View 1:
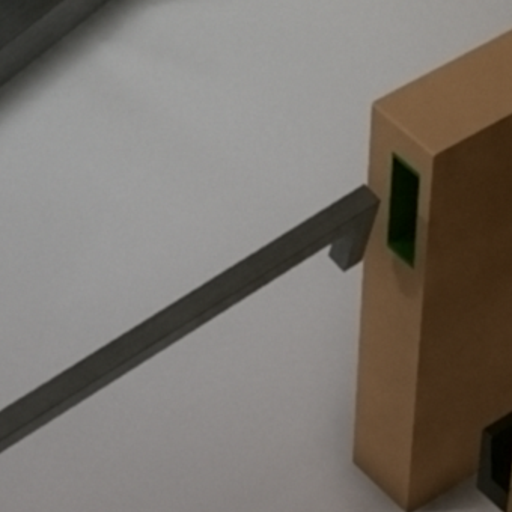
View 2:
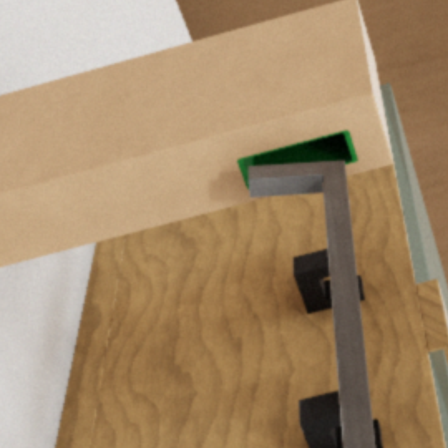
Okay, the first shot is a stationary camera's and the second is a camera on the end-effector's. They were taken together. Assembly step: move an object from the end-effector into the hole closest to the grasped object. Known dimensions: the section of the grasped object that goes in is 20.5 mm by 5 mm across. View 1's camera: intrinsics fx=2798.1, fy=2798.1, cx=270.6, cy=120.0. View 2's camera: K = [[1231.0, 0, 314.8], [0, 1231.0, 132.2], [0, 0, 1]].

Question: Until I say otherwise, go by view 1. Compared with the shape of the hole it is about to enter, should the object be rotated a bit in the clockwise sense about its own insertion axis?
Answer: No
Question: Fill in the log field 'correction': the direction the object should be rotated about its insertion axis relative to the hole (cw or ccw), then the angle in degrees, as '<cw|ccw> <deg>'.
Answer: ccw 13
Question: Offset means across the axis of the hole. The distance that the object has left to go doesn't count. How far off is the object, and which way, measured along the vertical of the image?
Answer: 1.7 mm toward the top
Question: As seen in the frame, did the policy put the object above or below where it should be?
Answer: Above
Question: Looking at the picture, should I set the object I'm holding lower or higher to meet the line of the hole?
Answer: lower
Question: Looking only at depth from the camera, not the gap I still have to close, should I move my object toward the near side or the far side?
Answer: Toward the near side.
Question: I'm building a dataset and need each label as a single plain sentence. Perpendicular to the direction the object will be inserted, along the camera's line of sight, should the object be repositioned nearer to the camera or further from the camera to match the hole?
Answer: It should be repositioned nearer to the camera.
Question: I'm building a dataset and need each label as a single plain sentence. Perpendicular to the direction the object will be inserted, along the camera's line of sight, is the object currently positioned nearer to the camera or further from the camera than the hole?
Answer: It is positioned further from the camera.
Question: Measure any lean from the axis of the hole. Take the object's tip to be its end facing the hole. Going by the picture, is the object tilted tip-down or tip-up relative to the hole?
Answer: tip-up
